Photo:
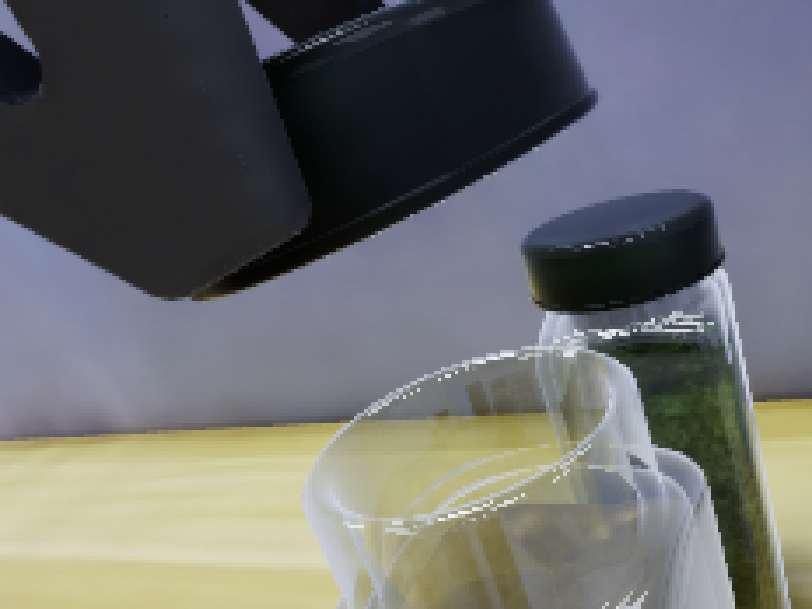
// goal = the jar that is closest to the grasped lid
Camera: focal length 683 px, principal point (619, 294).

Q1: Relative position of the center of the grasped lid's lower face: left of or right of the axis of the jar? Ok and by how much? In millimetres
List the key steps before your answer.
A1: Bottom at (407, 189), jar at (471, 418)
Gap along the axis ≈ 26.0 mm
Pushed straight on, it lands at (482, 409)
Its miss has a component of 13.2 px right
Scale that way ≈ 9.12 px/mm
Offset = 13.2 / 9.12 = 1.4 mm
Answer: right, 1.4 mm

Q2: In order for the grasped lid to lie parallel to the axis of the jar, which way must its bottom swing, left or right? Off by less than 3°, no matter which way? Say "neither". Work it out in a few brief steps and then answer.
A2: Bottom at (407, 189)
10 mm back along its center line: (354, 96)
If it were straight, that would be at (373, 90)
The difference has a component of 19.8 px left
At about 10.68 px/mm, that's 19.8 / 10.68 = 1.9 mm
Its rear end leans asin(1.9 / 10) = 11° that way, so its bottom points right
Answer: left
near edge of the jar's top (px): (500, 507)
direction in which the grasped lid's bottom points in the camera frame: [0.40, 0.85, 0.35]
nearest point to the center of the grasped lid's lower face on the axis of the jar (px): (393, 194)
